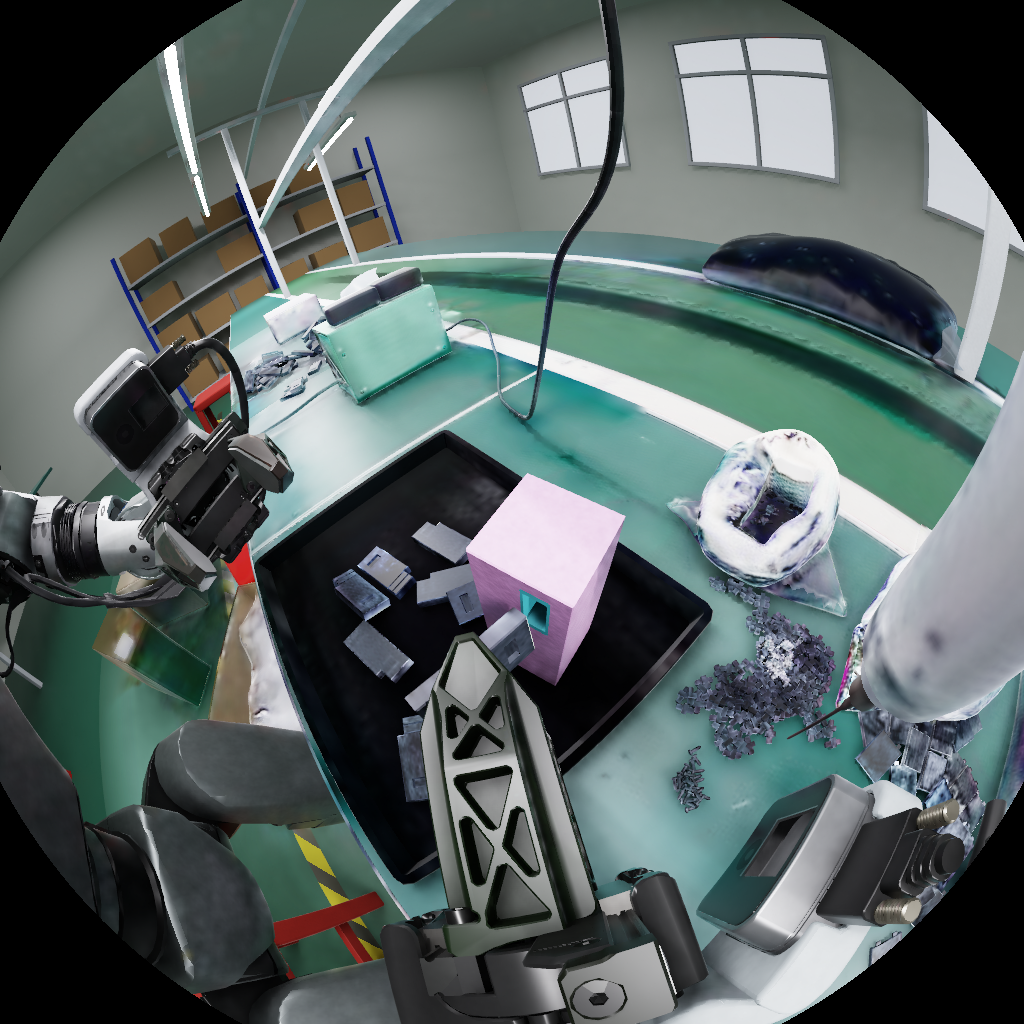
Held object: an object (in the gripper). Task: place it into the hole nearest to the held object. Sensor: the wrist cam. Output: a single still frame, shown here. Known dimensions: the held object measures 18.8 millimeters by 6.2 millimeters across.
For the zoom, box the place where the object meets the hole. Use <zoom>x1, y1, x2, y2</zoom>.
<zoom>320, 520, 570, 770</zoom>
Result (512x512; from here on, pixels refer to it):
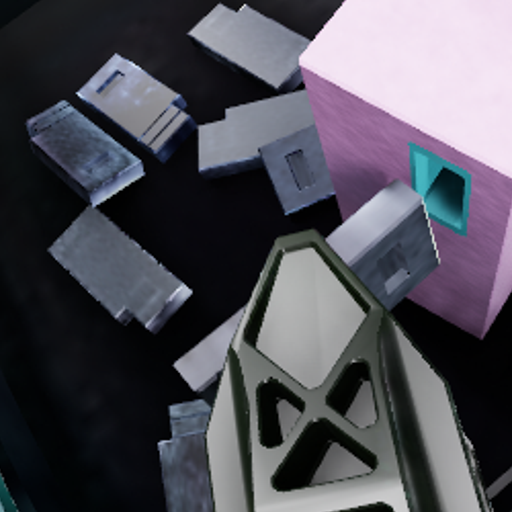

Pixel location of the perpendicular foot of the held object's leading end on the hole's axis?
(425, 215)

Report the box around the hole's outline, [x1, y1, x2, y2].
[414, 150, 465, 230]

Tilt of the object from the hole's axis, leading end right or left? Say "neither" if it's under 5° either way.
right

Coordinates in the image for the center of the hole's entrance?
(439, 193)

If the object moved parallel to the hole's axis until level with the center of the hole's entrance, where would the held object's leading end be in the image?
(433, 201)

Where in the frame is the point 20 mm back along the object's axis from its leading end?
(321, 308)

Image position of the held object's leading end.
(419, 222)

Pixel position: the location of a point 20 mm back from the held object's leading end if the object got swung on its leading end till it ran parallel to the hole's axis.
(346, 330)

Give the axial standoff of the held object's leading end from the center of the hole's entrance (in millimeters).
4.1

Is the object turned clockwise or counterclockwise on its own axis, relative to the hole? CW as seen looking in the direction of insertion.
counterclockwise

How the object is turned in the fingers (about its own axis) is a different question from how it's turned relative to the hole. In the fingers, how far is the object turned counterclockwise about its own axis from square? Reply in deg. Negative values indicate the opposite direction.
3

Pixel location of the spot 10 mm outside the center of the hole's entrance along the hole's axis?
(403, 247)

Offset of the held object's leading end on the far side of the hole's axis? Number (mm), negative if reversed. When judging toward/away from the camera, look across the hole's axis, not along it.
4.6

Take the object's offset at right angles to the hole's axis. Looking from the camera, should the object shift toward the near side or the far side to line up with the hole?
Near side

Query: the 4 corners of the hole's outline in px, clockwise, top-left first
(414, 150), (465, 178), (461, 230), (417, 206)
